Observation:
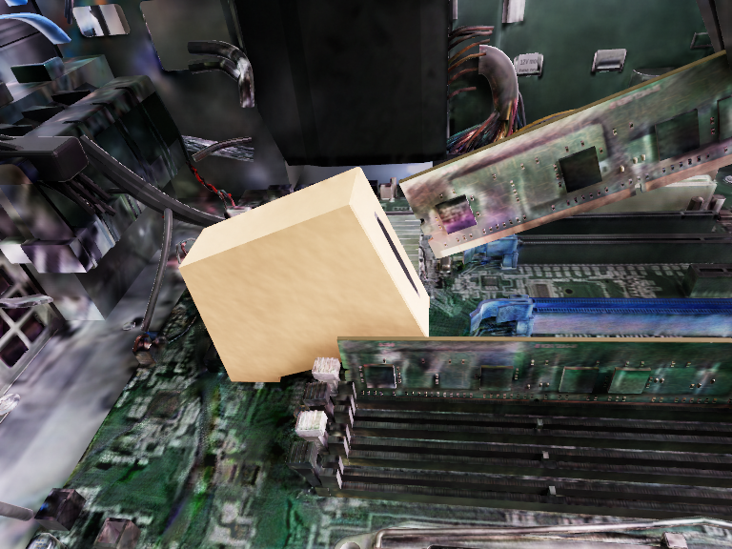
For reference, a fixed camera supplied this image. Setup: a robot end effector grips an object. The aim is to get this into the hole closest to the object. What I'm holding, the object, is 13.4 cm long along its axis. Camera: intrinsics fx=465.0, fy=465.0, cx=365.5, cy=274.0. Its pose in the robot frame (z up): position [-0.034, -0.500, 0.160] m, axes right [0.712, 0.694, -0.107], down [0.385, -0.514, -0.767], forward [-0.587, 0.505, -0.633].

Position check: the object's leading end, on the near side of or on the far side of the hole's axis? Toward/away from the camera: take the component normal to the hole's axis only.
Far side
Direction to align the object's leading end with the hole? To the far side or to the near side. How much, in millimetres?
3.9 mm to the near side
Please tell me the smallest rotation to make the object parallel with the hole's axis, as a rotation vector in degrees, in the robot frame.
[0, 1, -1]
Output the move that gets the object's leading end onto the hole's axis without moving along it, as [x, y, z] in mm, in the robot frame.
[6.3, -5.2, -4.8]
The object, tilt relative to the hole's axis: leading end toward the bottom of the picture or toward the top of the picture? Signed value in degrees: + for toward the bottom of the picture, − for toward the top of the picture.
+1
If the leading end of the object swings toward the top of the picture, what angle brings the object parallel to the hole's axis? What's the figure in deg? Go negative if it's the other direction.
+1
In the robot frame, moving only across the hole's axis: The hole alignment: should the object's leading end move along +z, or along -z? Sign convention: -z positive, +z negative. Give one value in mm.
+4.8
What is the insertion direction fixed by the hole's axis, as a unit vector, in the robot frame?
[-0.74, -0.58, -0.34]
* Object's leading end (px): [418, 222]
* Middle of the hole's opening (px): [398, 257]
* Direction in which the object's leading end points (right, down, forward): [-0.89, 0.30, 0.34]
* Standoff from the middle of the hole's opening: 8.5 mm
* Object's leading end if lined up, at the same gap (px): [424, 249]
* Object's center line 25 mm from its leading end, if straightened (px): [498, 195]
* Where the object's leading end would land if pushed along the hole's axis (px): [393, 230]
